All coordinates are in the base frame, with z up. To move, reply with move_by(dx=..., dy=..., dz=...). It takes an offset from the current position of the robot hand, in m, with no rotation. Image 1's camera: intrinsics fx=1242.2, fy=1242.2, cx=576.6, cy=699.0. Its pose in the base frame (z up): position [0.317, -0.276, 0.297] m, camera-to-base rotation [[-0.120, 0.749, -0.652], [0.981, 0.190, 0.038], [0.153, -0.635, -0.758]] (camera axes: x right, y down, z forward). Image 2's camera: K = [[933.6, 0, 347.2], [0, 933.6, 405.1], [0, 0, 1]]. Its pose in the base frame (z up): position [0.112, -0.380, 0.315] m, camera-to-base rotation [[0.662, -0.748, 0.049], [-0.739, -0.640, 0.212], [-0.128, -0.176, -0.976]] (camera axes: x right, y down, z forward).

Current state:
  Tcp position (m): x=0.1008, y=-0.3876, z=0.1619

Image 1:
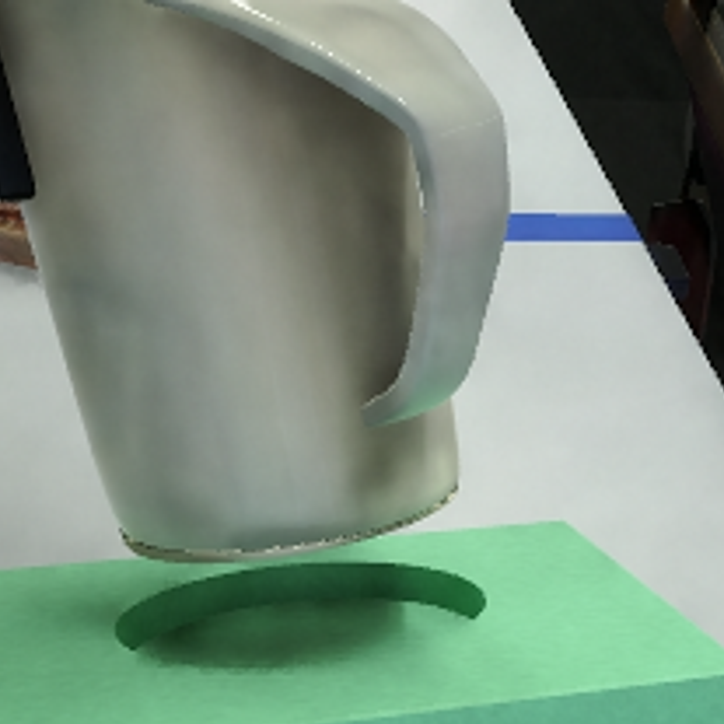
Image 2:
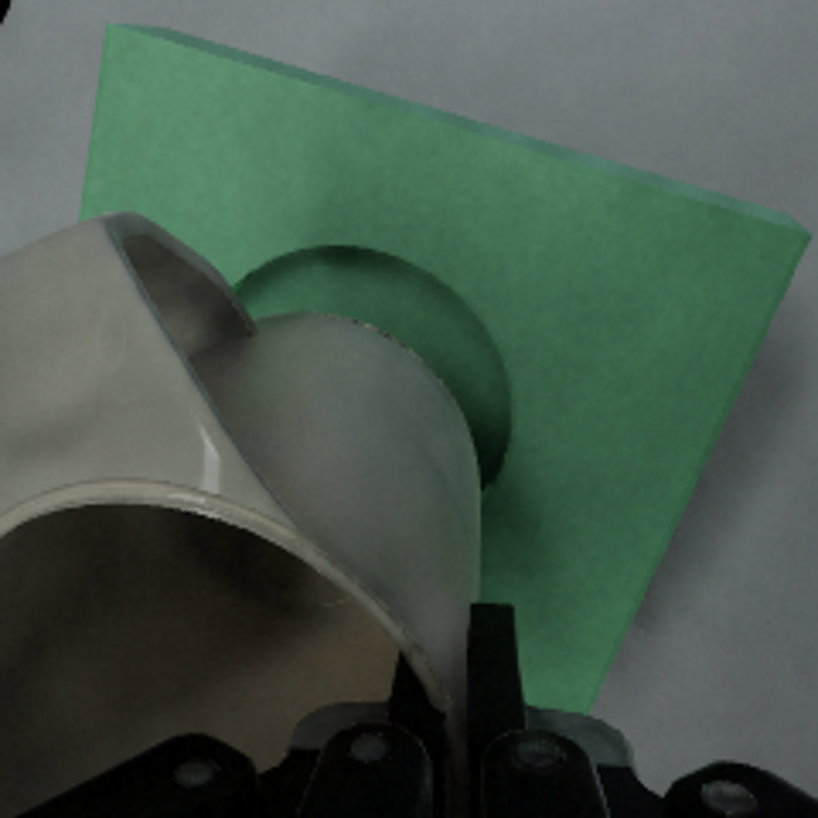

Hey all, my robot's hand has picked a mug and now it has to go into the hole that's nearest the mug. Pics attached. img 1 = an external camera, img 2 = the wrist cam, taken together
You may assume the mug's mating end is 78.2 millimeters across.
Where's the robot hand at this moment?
x=0.1008, y=-0.3876, z=0.1619
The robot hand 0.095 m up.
move_by(dx=0.0000, dy=0.0000, dz=0.0950)
